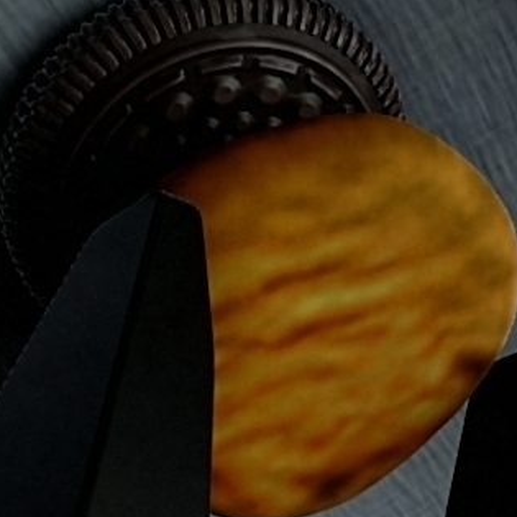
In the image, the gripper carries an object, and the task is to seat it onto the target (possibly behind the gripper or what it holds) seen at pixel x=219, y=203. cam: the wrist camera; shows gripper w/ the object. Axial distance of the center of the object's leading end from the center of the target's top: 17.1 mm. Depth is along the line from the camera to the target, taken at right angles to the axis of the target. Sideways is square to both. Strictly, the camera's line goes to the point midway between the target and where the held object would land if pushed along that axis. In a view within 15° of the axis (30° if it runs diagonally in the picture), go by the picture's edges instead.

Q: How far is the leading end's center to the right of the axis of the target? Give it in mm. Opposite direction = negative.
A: +0.4

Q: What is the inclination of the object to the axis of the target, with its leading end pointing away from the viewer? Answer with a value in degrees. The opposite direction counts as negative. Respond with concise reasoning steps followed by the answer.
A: If it were straight, the object would be seen about 42° from end-on
It's seen about 41° from end-on
Its rear end leans 42 - 41 = 1° toward the viewer, so its leading end points away from the viewer
Answer: +1

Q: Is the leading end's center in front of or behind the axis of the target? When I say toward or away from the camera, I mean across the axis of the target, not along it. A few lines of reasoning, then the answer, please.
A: Leading end at (292, 310), target at (219, 203)
Gap along the axis ≈ 17.1 mm
Pushed straight on, it lands at (234, 218)
Its miss has a component of 21.0 px away from the viewer
Scale that way ≈ 7.78 px/mm
Offset = 21.0 / 7.78 = 2.7 mm
Answer: behind

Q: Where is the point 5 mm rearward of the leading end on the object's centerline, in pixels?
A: (312, 340)

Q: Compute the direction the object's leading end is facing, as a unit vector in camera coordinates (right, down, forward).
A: [-0.42, -0.52, 0.75]

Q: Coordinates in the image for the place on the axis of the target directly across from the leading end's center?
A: (278, 294)
